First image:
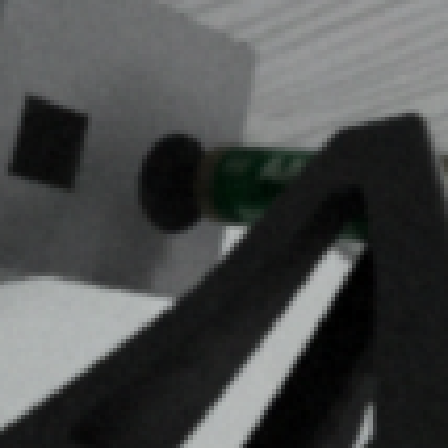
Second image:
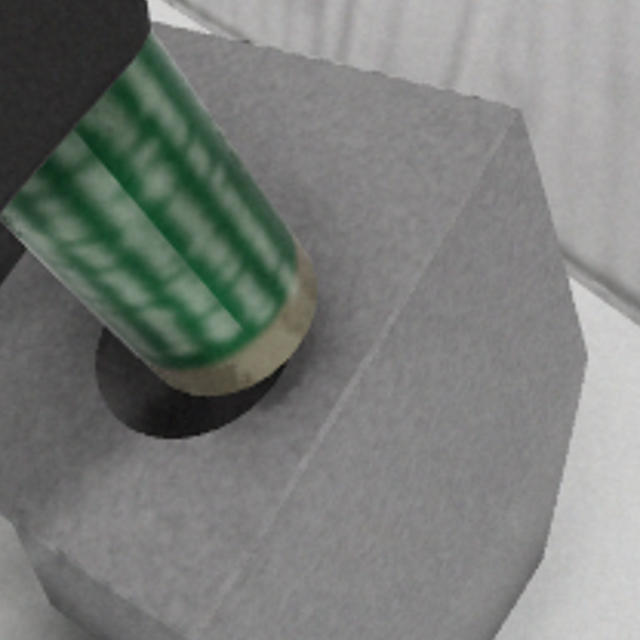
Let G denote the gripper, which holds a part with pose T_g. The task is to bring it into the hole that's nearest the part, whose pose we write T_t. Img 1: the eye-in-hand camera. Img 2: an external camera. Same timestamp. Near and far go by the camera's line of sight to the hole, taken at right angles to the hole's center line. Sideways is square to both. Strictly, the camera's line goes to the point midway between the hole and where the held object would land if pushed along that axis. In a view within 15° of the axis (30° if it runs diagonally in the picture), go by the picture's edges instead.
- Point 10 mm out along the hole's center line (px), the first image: (219, 187)
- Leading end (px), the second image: (233, 314)
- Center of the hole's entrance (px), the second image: (193, 337)
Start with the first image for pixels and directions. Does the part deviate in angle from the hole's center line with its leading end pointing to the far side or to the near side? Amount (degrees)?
Far side, 2°
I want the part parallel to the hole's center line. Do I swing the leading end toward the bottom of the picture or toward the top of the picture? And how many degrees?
Down, 1°
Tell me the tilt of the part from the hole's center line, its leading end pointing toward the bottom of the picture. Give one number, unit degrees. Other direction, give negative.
-1
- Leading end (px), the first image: (220, 183)
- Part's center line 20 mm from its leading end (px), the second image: (95, 152)
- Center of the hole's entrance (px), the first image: (177, 183)
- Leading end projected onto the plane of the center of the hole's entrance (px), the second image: (256, 345)
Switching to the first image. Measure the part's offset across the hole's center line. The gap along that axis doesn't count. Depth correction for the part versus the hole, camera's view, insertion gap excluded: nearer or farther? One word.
nearer
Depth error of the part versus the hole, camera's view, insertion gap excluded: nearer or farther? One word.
farther
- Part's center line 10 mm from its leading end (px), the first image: (262, 188)
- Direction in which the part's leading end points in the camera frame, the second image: [0.39, 0.53, 0.75]
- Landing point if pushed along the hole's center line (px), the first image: (200, 182)
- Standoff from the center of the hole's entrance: 4.7 mm
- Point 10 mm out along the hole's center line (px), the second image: (137, 269)
